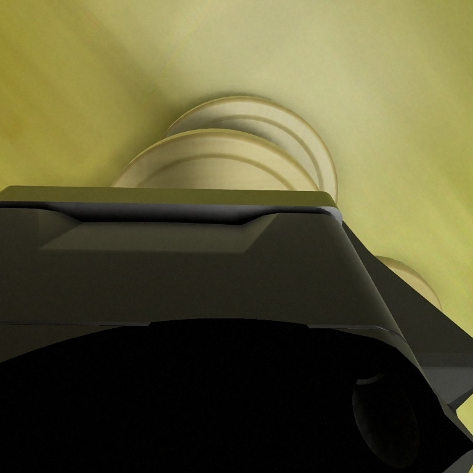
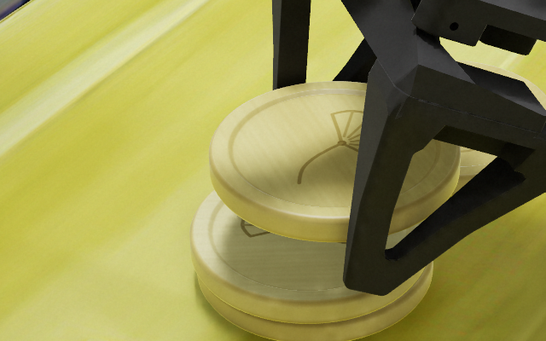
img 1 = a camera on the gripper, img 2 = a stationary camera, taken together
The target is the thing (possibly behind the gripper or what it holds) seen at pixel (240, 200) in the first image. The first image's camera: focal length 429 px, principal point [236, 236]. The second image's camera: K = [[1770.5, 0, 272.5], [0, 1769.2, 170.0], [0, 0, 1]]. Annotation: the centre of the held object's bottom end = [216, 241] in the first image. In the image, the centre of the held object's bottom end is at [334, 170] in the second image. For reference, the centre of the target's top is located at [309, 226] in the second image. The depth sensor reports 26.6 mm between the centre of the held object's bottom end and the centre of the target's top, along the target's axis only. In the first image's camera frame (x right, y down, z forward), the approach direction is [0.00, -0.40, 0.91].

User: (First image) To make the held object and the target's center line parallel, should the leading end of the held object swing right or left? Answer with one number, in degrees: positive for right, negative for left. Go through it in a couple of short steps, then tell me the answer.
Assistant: Leading end at [216, 241]
10 mm back along its center line: [215, 254]
If it were straight, that would be at [214, 254]
The difference has a component of 0.3 px right
At about 3.11 px/mm, that's 0.3 / 3.11 = 0.1 mm
Its rear end leans asin(0.1 / 10) = 1° that way, so its leading end points left
So: 1

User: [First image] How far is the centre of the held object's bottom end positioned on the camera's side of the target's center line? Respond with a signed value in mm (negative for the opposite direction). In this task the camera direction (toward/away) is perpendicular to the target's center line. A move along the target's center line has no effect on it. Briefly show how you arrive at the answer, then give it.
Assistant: The first image: leading end at [216, 241], target at [240, 200]
The second image: leading end at [334, 170], target at [309, 226]
Let g be the gap along the axis, d the offset away from the first image's camera, and s the offset to the right in the first image
s ≈ -8.3 mm
In the first image it looks 13.9 mm out along the axis: 0.33 g + 0.94 d + 0.07 s = 13.9
In the second image it looks 17.3 mm out along the axis: 0.8 g + 0.15 d + 0.58 s = 17.3
Solving: g = 26.5 mm, d = 6.1 mm
So: -6.1

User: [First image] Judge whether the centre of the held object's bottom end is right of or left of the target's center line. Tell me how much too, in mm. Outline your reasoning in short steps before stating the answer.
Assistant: Leading end at [216, 241], target at [240, 200]
Gap along the axis ≈ 26.6 mm
Pushed straight on, it lands at [219, 214]
Its miss has a component of 20.9 px left
Scale that way ≈ 2.52 px/mm
Offset = 20.9 / 2.52 = 8.3 mm
So: Left, 8.3 mm
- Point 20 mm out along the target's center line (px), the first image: [241, 218]
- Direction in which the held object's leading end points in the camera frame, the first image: [-0.01, -0.41, 0.91]
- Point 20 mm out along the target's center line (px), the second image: [308, 175]
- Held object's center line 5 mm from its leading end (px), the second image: [334, 156]
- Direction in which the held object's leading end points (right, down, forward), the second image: [0.02, 0.82, 0.57]
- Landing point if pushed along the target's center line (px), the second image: [334, 238]
